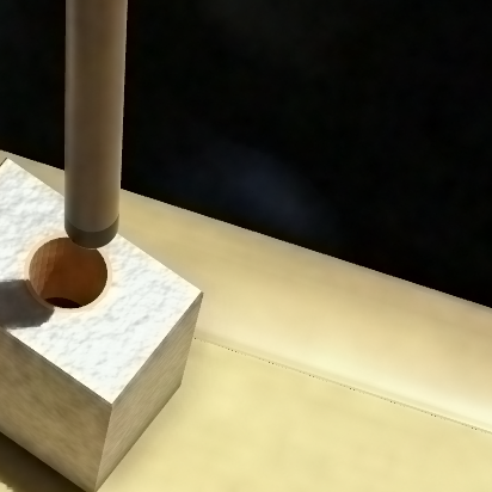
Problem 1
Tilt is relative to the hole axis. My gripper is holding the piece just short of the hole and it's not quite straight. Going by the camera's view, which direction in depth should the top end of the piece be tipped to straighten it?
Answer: Away from the camera

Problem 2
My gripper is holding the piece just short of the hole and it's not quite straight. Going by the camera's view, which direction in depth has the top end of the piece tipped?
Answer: Toward the camera

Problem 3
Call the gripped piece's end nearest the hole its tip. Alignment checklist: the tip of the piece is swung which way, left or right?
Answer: right

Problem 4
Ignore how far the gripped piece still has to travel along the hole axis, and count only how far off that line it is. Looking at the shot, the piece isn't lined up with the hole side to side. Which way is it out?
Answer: Right

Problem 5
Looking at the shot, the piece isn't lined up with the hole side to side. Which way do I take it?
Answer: Left

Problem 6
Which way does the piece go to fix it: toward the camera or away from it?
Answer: Away from the camera, 3.8 mm.

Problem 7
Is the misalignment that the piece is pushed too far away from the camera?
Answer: No
